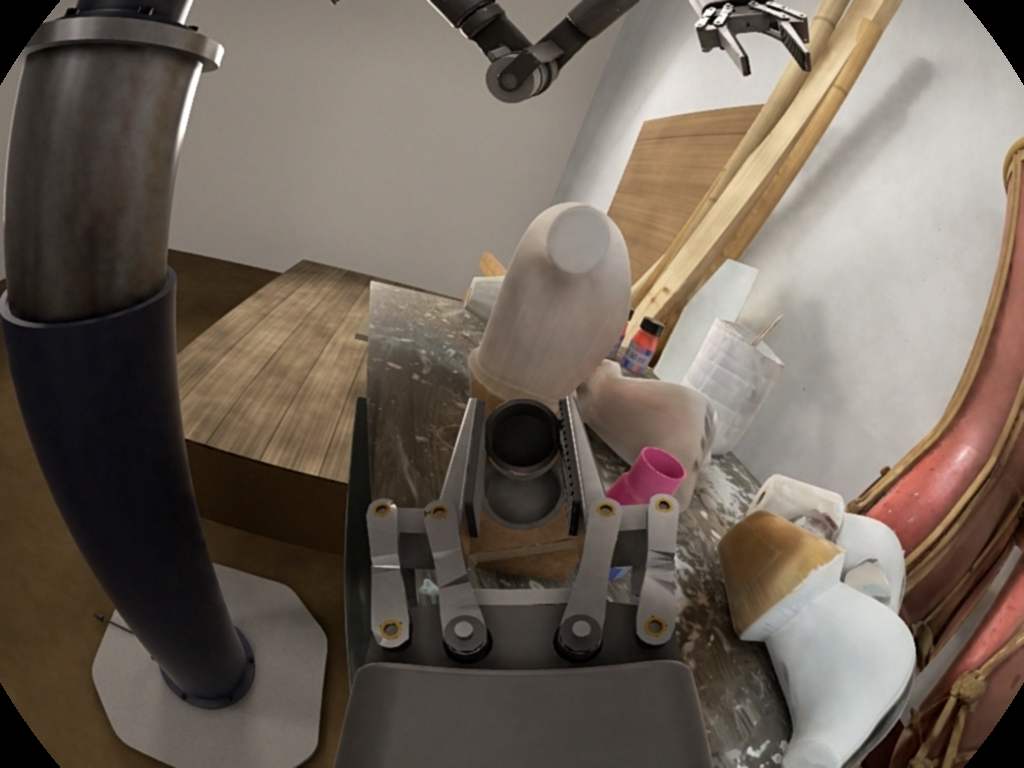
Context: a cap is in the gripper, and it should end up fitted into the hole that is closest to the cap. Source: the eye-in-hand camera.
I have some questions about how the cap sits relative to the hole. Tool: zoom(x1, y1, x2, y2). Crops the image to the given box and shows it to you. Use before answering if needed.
zoom(440, 410, 650, 620)
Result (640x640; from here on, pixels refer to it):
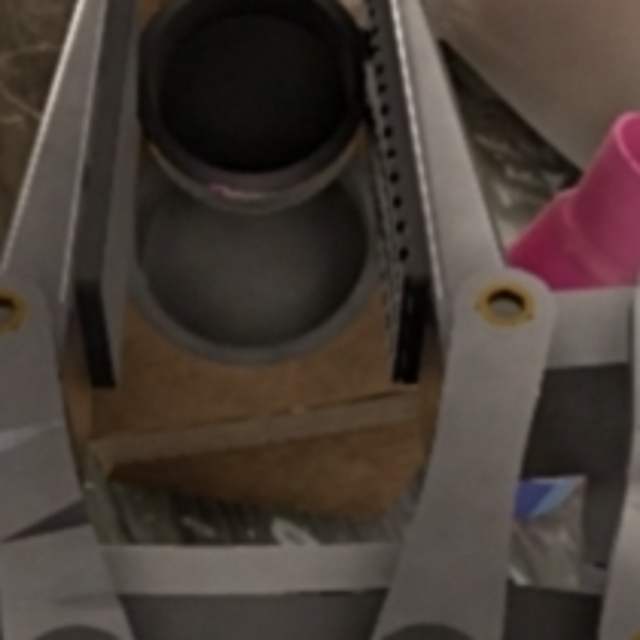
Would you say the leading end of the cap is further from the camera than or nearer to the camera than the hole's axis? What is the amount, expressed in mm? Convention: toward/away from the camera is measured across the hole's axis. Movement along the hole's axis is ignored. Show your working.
Leading end at x=252, y=107, hole at x=251, y=233
Gap along the axis ≈ 8.0 mm
Pushed straight in, it lands at x=256, y=126
Its miss has a component of 104.0 px further from the camera
Scale that way ≈ 5.7 px/mm
Offset = 104.0 / 5.7 = 18.2 mm
Final answer: further, 18.2 mm
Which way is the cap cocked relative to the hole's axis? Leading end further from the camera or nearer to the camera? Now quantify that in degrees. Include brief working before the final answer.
Leading end at x=252, y=107
10 mm back along its center line: x=252, y=89
If it were straight, that would be at x=248, y=80
The difference has a component of 8.8 px nearer to the camera
At about 5.89 px/mm, that's 8.8 / 5.89 = 1.5 mm
Its rear end leans asin(1.5 / 10) = 9° that way, so its leading end points further from the camera
Final answer: further, 9 degrees
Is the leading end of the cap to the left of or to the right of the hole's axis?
right
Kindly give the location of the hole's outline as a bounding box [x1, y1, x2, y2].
[134, 126, 369, 347]
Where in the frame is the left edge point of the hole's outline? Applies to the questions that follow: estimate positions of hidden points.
x=135, y=255
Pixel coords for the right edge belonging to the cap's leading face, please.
x=359, y=86
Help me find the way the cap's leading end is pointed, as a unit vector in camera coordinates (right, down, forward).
[0.04, 0.42, 0.91]
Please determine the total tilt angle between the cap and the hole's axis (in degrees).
9 degrees
